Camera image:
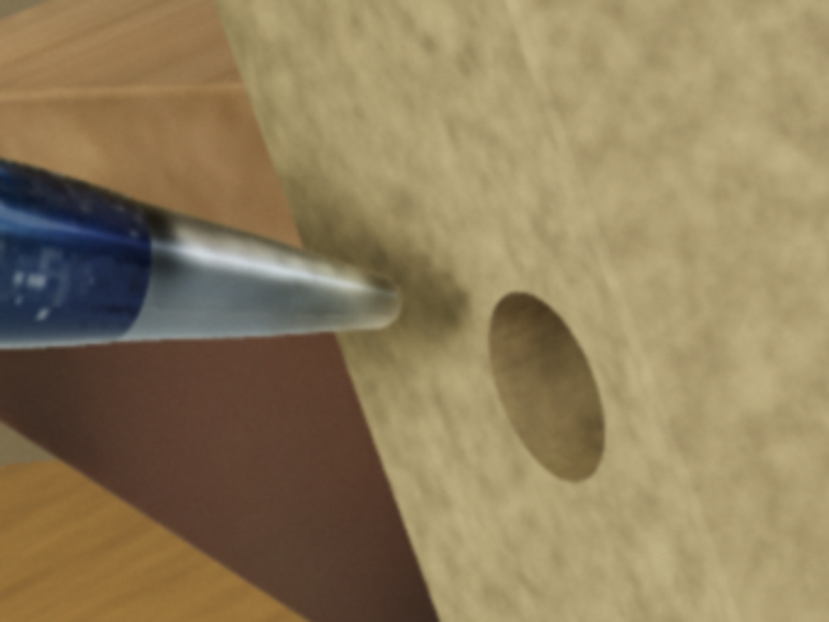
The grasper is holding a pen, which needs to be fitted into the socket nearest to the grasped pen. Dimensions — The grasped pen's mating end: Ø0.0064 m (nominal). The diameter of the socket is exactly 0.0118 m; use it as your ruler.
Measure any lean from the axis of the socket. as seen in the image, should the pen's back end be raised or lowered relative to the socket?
it should be lowered.

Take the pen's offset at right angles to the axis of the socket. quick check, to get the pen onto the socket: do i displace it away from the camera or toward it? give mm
toward the camera, 2.6 mm

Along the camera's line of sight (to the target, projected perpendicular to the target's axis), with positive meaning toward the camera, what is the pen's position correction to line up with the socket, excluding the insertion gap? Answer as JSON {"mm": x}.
{"mm": 2.6}

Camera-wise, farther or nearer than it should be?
Farther

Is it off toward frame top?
Yes

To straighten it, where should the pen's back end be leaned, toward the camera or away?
It should be leaned away from the camera.
